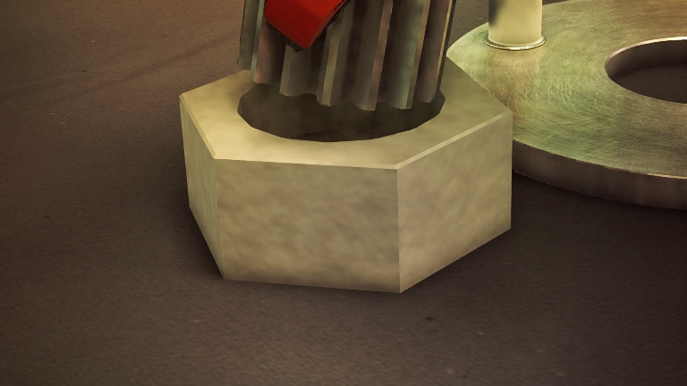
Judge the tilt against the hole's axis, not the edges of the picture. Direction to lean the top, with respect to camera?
Toward the camera.

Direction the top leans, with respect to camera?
Away from the camera.

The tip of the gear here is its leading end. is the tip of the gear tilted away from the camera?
no

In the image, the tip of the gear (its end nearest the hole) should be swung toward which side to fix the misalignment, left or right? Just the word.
right

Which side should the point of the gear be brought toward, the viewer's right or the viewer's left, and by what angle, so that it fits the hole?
The viewer's right, 11°

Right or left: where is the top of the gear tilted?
right
